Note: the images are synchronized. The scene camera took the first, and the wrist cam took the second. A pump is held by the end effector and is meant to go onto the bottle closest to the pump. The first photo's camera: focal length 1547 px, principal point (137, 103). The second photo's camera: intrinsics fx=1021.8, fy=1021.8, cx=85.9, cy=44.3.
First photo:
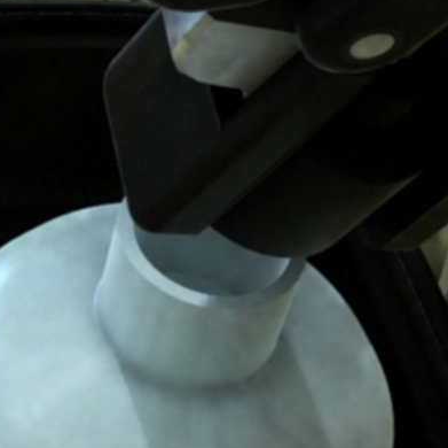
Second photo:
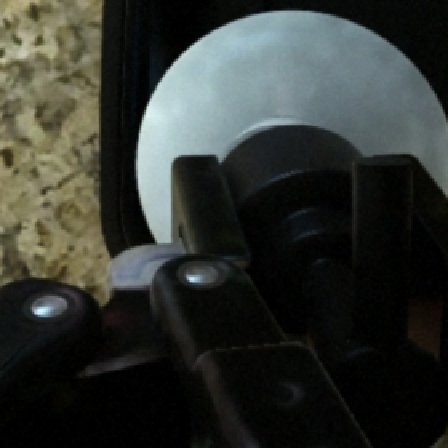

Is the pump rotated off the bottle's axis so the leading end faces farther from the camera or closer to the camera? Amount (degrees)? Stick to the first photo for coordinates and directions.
7° farther
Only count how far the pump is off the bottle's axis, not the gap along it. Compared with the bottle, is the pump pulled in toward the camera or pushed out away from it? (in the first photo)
Pushed out
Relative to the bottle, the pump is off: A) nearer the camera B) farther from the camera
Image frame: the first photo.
B
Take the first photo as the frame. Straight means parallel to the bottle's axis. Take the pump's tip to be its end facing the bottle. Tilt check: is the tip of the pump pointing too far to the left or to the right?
left
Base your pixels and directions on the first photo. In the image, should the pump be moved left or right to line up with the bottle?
Left
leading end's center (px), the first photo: (255, 155)
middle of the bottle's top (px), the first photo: (212, 233)
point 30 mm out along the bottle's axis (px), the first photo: (268, 50)
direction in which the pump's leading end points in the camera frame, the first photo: [-0.47, 0.51, 0.72]
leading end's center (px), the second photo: (291, 201)
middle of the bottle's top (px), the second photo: (279, 192)
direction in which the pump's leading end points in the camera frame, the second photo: [0.00, -0.28, 0.96]
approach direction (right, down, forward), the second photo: [0.24, 0.00, 0.97]
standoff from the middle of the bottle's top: 13 mm
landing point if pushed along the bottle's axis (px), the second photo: (295, 190)
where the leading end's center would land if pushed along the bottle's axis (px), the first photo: (232, 229)
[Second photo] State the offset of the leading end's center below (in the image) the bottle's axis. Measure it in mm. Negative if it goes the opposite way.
0
